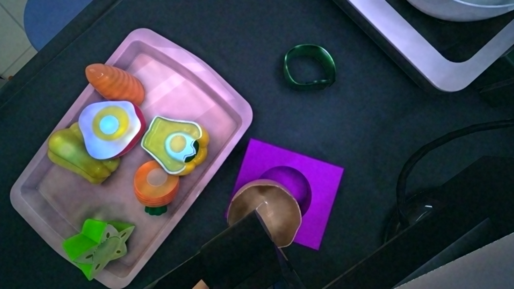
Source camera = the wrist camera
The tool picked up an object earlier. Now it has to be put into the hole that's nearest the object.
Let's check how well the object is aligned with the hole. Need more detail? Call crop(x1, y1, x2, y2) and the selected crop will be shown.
crop(170, 100, 340, 270)
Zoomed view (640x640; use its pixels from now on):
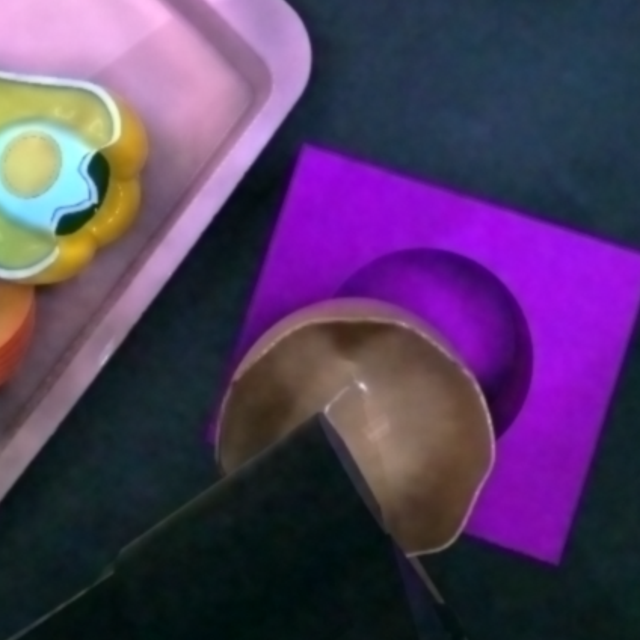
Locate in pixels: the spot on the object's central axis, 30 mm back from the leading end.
[354, 451]
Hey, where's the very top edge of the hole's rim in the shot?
[423, 247]
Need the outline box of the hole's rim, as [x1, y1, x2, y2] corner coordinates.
[315, 248, 533, 467]
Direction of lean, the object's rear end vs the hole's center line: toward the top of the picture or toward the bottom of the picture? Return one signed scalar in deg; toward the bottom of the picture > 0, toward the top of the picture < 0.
12
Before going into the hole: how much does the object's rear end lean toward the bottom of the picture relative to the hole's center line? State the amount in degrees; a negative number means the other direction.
12
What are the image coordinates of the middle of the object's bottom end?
[353, 369]
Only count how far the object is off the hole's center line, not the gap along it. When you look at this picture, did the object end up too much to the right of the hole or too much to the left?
left
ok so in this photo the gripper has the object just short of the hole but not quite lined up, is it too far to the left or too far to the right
too far to the left
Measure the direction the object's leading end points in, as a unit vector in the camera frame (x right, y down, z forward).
[0.03, -0.17, 0.98]
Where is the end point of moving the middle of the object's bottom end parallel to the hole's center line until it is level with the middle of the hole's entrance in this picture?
[353, 363]
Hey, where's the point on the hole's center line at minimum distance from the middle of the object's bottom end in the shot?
[425, 362]
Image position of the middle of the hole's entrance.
[423, 356]
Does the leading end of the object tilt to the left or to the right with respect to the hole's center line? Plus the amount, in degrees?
left, 1 degree
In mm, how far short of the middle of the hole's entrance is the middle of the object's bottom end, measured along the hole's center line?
Can't tell exactly when looking along the axis: probably 1 to 18 mm. A look from the side would help.
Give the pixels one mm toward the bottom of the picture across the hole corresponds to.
4.9
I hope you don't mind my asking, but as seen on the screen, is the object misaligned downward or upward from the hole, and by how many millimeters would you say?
Downward, 2 mm
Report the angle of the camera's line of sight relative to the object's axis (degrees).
25 degrees
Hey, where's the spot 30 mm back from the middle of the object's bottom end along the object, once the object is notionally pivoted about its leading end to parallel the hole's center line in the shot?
[352, 413]
